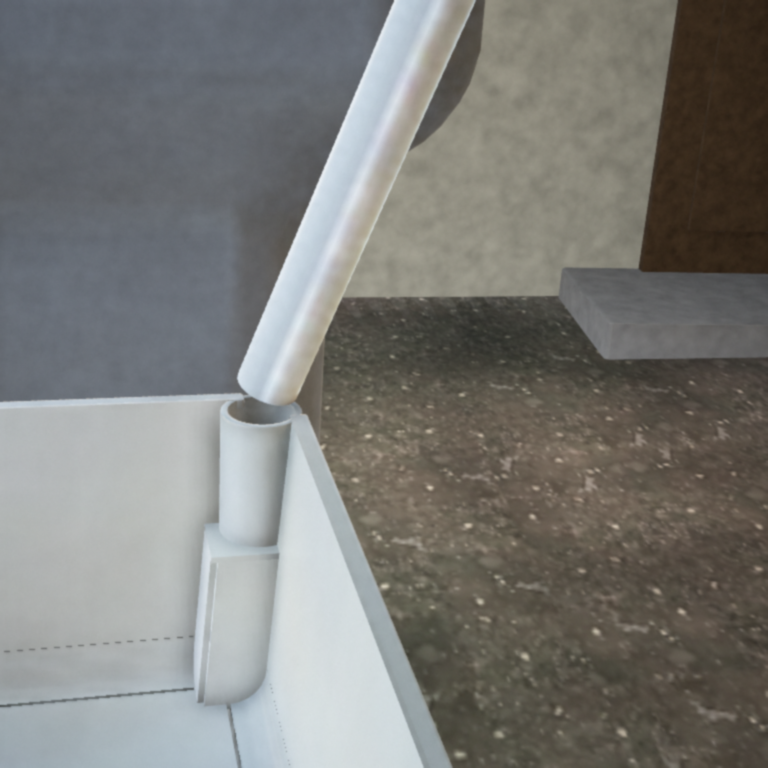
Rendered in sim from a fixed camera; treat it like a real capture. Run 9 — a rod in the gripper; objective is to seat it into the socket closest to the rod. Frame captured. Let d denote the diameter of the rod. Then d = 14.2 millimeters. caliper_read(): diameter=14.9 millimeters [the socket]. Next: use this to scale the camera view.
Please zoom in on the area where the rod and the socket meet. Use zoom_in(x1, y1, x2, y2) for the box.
zoom_in(70, 130, 440, 500)
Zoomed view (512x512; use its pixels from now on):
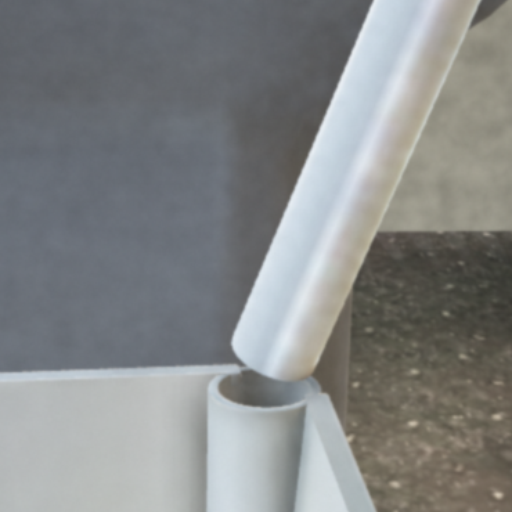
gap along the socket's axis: 3.8 mm
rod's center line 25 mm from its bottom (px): (327, 228)
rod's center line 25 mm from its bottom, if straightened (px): (276, 210)
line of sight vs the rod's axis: 60.7°
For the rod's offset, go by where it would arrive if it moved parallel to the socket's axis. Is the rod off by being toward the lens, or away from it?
Away from the lens, 4.0 mm.
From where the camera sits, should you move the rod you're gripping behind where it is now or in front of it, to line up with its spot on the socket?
In front
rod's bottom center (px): (272, 356)
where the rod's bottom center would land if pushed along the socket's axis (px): (271, 377)
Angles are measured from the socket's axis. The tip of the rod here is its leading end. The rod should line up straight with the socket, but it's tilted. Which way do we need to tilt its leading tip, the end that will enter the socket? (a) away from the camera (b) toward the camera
b
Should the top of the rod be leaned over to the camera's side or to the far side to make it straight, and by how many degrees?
To the far side, 7.9 degrees.
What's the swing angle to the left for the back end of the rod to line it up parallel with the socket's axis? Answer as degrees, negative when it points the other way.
19.0
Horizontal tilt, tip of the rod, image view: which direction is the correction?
Right
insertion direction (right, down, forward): [-0.06, 0.92, 0.39]
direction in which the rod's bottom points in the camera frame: [-0.39, 0.80, 0.45]
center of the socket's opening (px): (265, 387)
